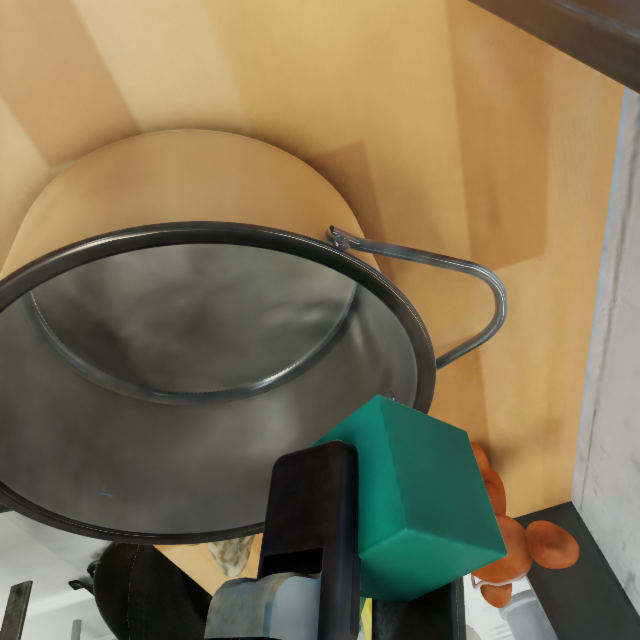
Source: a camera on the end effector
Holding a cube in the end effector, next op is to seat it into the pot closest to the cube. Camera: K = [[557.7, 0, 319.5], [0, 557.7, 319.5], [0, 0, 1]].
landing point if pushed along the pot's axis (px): (356, 370)
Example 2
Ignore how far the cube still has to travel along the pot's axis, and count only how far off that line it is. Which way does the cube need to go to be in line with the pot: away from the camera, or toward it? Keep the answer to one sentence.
It needs to go away from the camera.
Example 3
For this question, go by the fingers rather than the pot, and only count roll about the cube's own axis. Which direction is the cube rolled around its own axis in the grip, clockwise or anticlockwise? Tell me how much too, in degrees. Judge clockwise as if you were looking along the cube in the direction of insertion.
8° anticlockwise
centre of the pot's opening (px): (208, 428)
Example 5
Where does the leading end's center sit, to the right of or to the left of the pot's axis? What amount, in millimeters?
41.5 mm right
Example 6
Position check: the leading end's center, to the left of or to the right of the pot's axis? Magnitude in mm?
41.5 mm right
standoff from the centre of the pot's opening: 23.8 mm
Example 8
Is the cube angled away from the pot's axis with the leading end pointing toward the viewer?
yes
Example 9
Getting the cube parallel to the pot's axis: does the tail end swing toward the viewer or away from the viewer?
toward
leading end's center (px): (379, 444)
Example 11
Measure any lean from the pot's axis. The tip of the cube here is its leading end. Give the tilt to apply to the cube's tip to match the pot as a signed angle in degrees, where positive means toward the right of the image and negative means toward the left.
-4°
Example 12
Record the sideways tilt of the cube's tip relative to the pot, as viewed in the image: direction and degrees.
Right, 4°
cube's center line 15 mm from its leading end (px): (392, 505)
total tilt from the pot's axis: 6°
